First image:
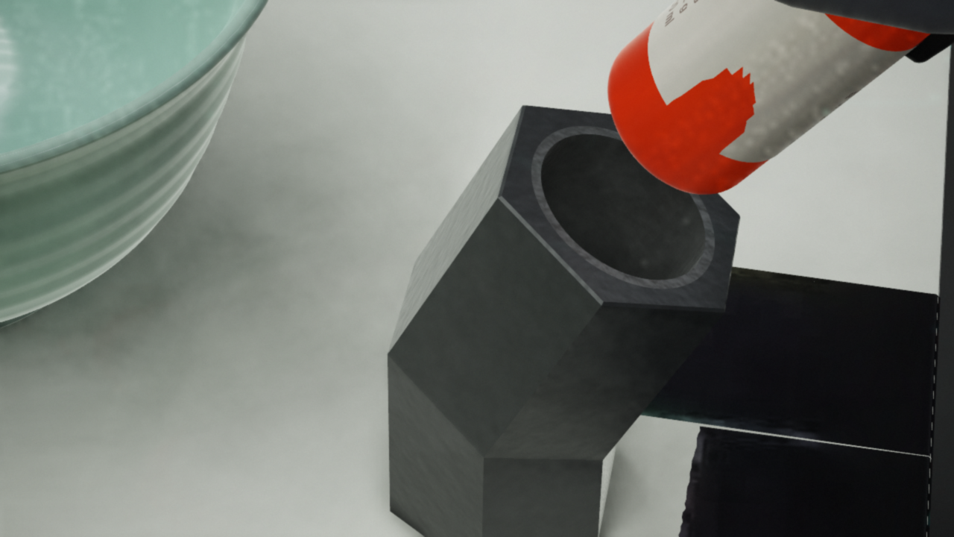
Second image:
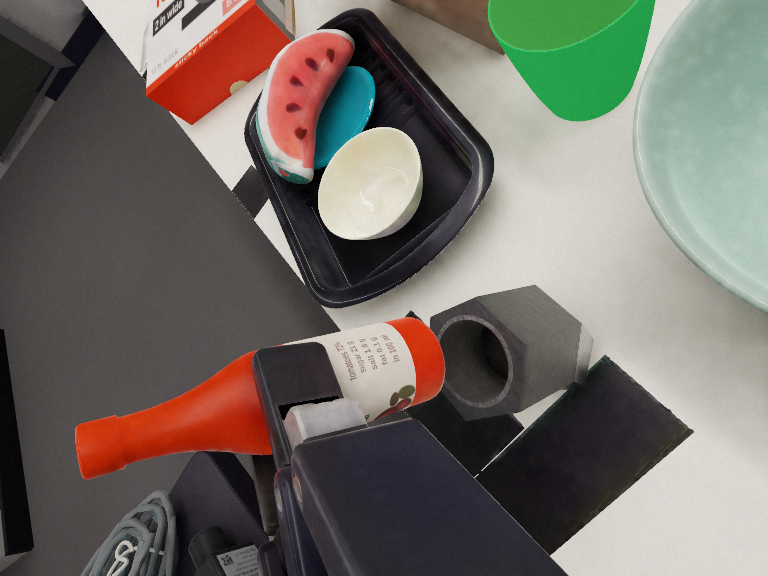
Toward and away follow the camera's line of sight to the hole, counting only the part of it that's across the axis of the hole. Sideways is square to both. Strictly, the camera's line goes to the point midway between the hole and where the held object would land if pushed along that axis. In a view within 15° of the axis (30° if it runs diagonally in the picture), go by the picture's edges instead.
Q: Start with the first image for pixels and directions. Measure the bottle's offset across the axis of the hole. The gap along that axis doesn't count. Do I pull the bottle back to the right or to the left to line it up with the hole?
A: right
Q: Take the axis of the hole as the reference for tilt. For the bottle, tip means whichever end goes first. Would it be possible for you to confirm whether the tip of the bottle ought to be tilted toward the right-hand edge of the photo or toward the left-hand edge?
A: It ought to be tilted toward the right-hand edge.
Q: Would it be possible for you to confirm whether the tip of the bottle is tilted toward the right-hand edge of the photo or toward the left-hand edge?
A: It is tilted toward the left-hand edge.
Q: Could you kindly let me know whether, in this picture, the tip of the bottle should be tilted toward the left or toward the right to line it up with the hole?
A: The tip should be tilted toward the right.
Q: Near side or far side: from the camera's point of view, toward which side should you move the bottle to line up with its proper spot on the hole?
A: Far side
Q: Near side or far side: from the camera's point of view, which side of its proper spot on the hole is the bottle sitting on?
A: Near side
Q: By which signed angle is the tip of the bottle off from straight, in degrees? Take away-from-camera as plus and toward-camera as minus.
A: +4°
